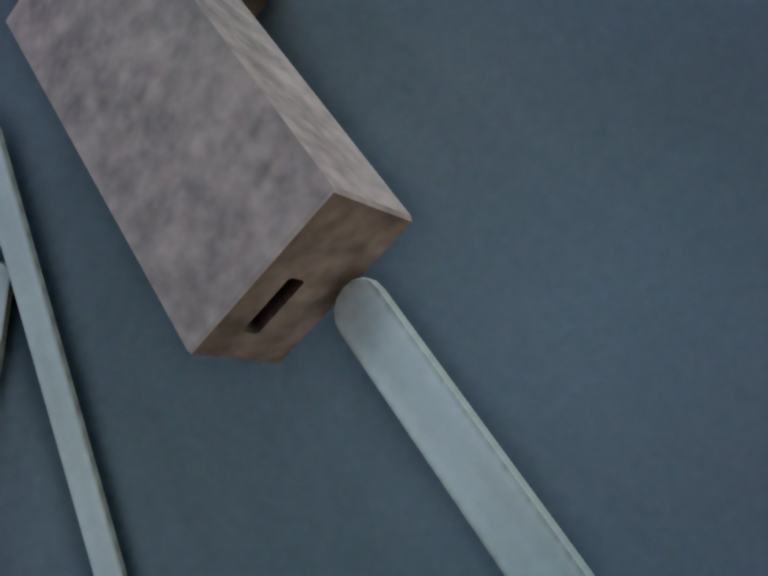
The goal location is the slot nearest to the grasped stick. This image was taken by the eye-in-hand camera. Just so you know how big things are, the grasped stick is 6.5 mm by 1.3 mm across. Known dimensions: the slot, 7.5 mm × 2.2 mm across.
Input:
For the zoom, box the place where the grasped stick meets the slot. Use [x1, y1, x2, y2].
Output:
[220, 140, 610, 530]
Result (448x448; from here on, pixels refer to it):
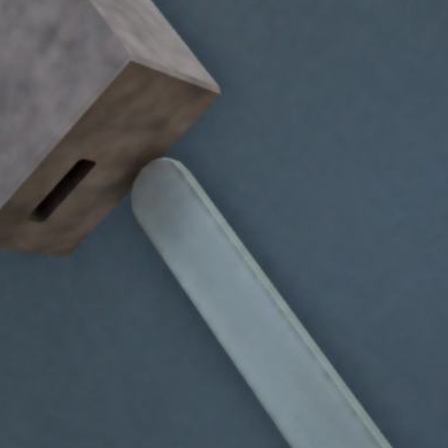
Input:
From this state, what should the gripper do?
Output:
Roll the grasped stick 8 degrees clockwise, as seen from its back end. Shift the grasped stick 6.8 mm left and 3.1 mm to the near side. Then push it straight in.
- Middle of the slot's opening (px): [61, 191]
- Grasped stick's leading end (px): [144, 170]
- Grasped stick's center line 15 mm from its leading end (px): [242, 308]
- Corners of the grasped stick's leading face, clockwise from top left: [158, 146], [168, 147], [131, 192], [121, 192]
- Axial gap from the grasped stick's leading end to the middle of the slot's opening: 0.9 mm
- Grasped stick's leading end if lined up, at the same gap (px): [66, 199]
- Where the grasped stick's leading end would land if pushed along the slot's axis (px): [139, 162]
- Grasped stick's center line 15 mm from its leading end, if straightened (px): [240, 307]
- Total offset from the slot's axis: 7.4 mm
